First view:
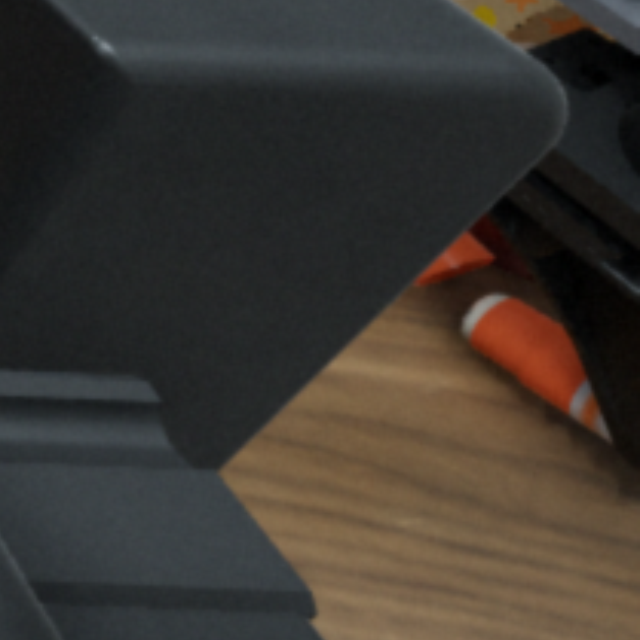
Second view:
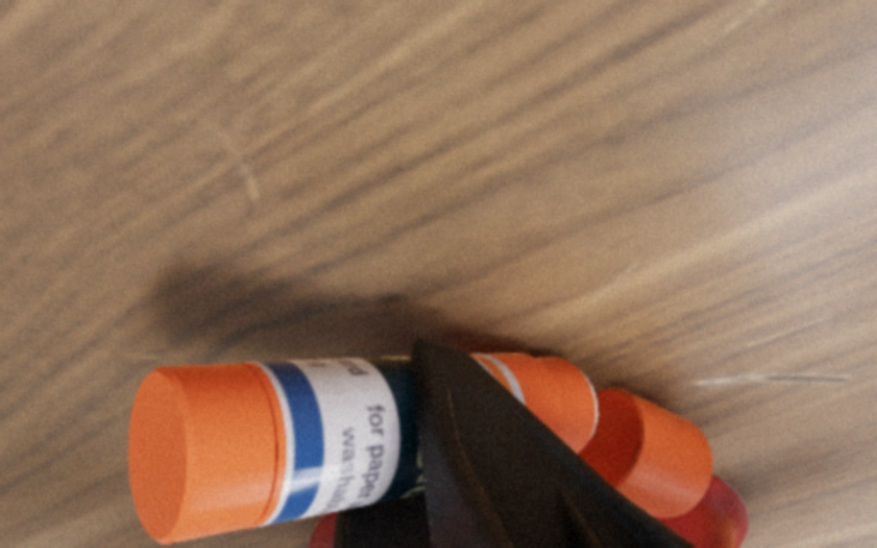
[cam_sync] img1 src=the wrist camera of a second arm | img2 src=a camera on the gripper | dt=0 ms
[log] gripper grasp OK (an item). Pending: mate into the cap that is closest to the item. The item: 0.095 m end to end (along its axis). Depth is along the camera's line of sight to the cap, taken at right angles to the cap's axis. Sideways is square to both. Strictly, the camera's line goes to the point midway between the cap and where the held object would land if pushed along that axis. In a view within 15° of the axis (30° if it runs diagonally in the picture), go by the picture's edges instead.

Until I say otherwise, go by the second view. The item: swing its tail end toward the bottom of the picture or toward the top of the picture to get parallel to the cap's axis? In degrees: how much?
Up, 19 deg

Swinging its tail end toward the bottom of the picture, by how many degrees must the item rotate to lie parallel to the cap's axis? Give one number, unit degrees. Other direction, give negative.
-19

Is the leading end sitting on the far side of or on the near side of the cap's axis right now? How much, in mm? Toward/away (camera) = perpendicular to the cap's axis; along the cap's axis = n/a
Far side, 2.5 mm

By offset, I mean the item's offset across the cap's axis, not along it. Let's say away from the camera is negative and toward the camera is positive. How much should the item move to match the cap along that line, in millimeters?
+2.5 mm

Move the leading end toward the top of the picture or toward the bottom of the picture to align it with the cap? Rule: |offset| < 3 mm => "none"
Down

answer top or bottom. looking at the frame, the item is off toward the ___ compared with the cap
top

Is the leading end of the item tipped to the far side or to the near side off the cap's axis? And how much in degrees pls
Far side, 13 deg
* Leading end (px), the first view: [481, 314]
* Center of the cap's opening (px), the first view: [453, 271]
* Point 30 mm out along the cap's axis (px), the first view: [554, 367]
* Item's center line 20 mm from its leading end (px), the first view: [566, 367]
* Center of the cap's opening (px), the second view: [601, 439]
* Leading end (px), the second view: [564, 406]
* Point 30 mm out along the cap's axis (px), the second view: [508, 401]
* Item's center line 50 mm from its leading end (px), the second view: [395, 425]
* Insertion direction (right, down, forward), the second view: [0.79, 0.39, 0.47]
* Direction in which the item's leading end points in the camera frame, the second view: [0.75, 0.05, 0.66]
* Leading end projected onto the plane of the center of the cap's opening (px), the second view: [600, 421]
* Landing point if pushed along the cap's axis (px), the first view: [442, 276]
